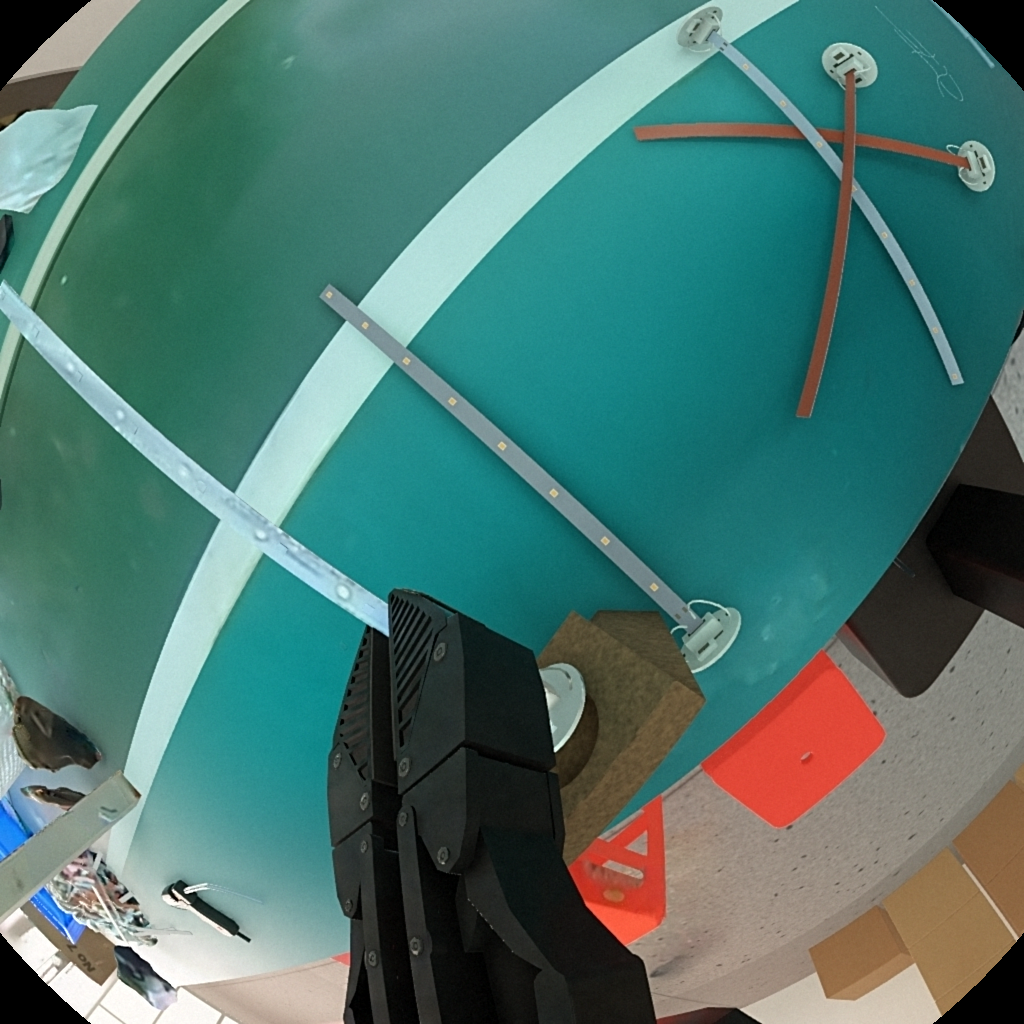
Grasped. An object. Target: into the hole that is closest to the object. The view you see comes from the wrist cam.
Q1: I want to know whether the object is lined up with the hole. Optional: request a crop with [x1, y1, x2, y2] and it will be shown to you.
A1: [70, 420, 640, 990]
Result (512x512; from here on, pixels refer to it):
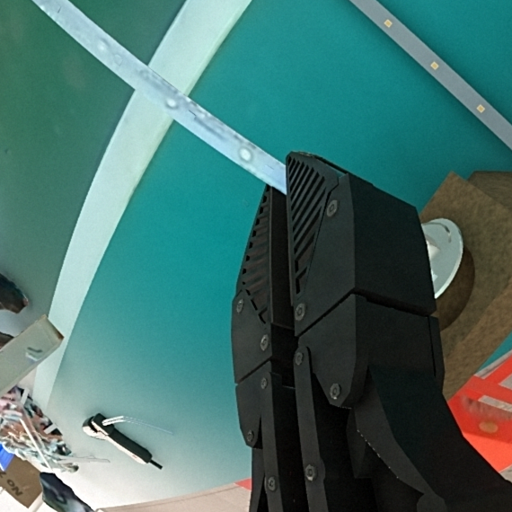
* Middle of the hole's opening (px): (431, 285)
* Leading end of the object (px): (426, 263)
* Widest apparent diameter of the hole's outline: 105 px
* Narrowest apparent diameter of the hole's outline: 72 px
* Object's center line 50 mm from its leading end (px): (331, 207)
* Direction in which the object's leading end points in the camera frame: [0.75, 0.60, 0.29]
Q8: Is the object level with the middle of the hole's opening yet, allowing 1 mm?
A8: No
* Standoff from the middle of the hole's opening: 0.0083 m
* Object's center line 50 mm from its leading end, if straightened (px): (332, 215)
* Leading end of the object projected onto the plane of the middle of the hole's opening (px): (439, 269)
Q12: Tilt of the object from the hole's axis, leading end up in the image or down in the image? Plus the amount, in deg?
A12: Down, 3°
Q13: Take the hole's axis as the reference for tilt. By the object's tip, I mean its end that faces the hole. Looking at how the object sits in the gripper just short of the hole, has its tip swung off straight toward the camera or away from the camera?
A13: Its tip has swung 6° toward the camera.
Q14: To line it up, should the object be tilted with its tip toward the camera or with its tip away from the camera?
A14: Tilt it 6° with its tip away from the camera.
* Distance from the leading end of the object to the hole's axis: 0.0079 m
